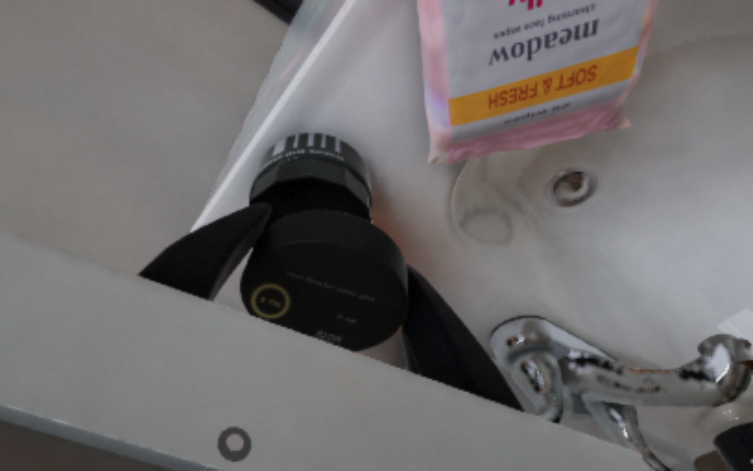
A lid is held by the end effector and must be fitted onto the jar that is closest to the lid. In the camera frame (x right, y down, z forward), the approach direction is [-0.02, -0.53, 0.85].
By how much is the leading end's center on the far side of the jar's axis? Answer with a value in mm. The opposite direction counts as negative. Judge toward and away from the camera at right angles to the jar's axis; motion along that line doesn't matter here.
4.9
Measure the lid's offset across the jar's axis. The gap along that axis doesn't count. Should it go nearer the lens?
Yes
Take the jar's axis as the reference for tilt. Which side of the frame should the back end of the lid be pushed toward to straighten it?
Right
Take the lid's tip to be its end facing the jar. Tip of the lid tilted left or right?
Right
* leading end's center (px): (328, 269)
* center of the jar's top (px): (308, 229)
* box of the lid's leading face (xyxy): [252, 208, 406, 318]
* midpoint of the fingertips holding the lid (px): (331, 250)
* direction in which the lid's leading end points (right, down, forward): [0.10, -0.52, 0.85]
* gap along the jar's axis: 21.5 mm
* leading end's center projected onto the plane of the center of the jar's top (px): (329, 237)
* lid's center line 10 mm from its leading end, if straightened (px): (328, 286)
